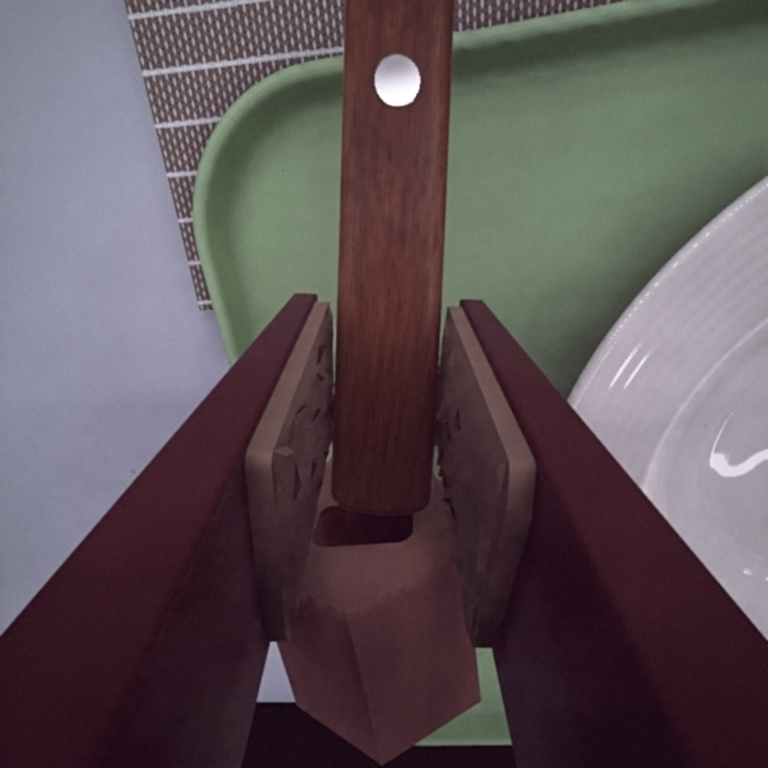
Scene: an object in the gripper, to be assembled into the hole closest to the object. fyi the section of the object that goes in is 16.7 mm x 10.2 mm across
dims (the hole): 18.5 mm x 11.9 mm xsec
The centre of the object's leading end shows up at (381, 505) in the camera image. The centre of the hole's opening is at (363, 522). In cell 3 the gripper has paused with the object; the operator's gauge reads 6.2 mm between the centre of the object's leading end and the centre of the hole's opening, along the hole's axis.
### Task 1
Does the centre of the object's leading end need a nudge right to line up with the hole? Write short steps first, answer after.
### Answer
Leading end at (381, 505), hole at (363, 522)
Gap along the axis ≈ 6.2 mm
Pushed straight in, it lands at (386, 534)
Its miss has a component of 20.3 px right
Scale that way ≈ 5.53 px/mm
Offset = 20.3 / 5.53 = 3.7 mm
Final answer: no

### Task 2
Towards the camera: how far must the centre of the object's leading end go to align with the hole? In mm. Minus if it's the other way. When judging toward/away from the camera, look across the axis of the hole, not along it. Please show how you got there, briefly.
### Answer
Leading end at (381, 505), hole at (363, 522)
Gap along the axis ≈ 6.2 mm
Pushed straight in, it lands at (386, 534)
Its miss has a component of 16.6 px closer to the camera
Scale that way ≈ 3.57 px/mm
Offset = 16.6 / 3.57 = 4.6 mm
Final answer: -4.6

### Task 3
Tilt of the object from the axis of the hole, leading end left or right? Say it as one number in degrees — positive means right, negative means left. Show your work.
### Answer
Leading end at (381, 505)
50 mm back along its center line: (393, 194)
If it were straight, that would be at (325, 194)
The difference has a component of 70.0 px right
At about 7.18 px/mm, that's 70.0 / 7.18 = 9.7 mm
Its rear end leans asin(9.7 / 50) = 11° that way, so its leading end points left
Final answer: -11

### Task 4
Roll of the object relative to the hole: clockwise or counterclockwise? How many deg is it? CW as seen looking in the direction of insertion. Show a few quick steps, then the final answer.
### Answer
Across its leading end, its midline runs from (340, 504) to (422, 507)
Matched to the hole, that would run from (341, 502) to (422, 508)
So it's rolled about 4° counterclockwise
Final answer: counterclockwise, 4 degrees

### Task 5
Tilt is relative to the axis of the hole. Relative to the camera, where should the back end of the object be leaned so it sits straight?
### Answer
Toward the camera

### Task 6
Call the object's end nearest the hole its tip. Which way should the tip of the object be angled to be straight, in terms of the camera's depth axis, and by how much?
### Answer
Away from the camera, 5°

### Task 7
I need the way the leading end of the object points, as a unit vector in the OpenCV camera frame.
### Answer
[-0.03, 0.97, 0.25]

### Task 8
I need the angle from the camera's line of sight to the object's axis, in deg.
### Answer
61 degrees
